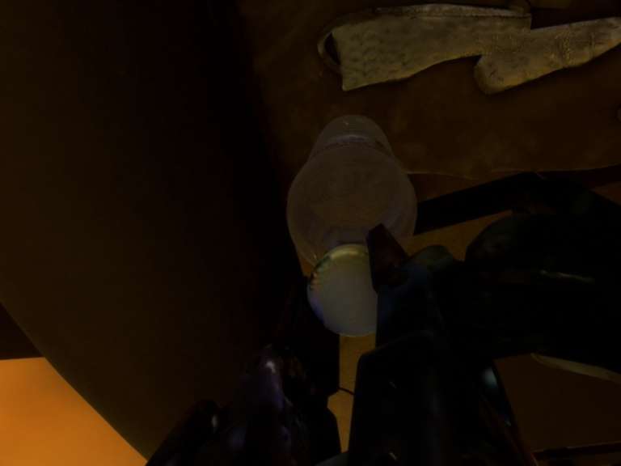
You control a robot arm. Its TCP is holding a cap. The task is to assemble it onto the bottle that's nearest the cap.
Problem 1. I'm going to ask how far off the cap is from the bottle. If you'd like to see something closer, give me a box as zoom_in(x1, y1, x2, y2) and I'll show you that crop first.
zoom_in(300, 200, 450, 350)
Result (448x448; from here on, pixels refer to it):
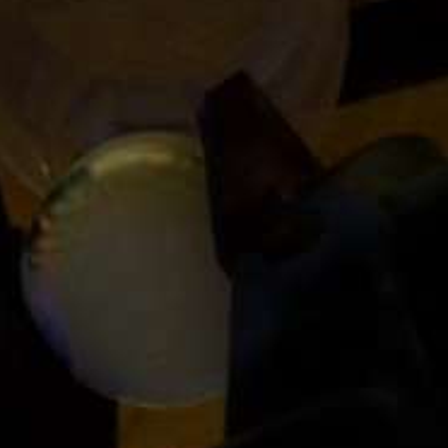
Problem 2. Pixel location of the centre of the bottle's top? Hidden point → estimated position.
(148, 183)
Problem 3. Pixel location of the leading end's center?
(162, 254)
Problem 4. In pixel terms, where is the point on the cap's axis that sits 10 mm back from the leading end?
(149, 283)
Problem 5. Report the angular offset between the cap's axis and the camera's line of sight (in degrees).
19°
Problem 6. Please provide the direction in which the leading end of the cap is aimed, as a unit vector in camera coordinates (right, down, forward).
[0.26, -0.15, 0.95]
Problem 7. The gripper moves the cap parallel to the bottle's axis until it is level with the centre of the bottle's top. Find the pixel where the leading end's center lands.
(161, 185)
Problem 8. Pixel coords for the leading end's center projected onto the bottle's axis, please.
(147, 252)
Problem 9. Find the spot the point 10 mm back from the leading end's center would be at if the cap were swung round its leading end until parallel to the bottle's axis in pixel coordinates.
(163, 310)
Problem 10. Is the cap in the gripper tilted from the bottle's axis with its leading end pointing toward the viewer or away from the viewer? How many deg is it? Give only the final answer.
away, 18°
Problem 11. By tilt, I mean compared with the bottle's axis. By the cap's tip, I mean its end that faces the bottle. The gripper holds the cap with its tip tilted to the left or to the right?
The tip is tilted to the right.
